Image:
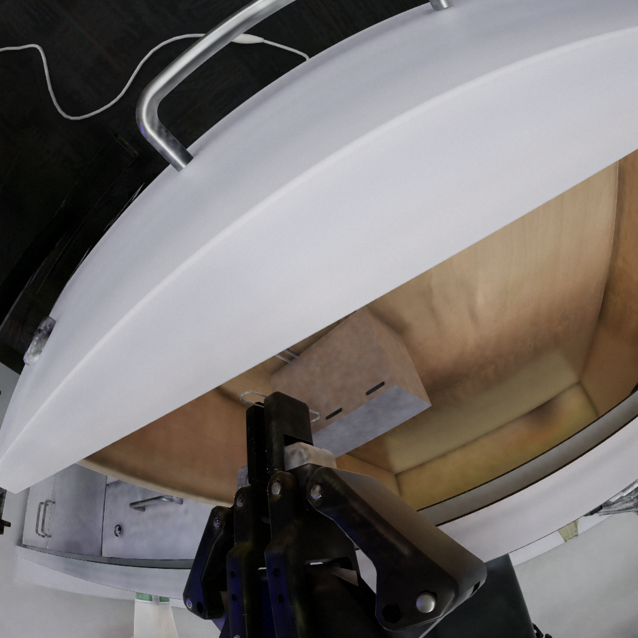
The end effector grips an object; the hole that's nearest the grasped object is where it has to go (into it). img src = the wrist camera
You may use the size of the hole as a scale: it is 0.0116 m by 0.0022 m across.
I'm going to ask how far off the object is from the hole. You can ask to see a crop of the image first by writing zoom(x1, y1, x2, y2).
zoom(280, 370, 380, 470)
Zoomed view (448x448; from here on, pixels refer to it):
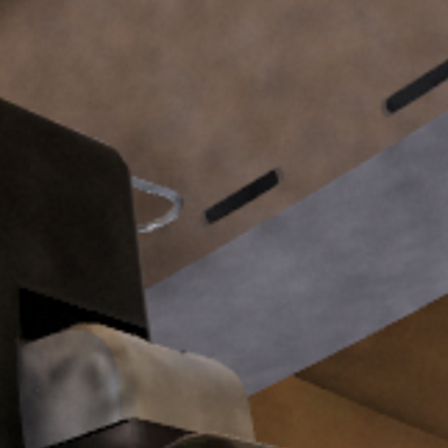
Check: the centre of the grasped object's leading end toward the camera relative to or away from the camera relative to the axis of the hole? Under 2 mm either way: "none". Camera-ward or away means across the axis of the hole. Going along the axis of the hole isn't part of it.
none
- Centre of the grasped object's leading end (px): (169, 220)
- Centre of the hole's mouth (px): (241, 197)
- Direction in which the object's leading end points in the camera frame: [0.66, 0.41, 0.64]
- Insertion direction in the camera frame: [0.67, 0.44, 0.60]
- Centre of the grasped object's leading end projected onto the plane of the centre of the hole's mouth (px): (225, 239)
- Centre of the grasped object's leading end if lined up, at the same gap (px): (186, 177)
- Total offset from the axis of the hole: 5 mm
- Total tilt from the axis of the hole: 3 degrees
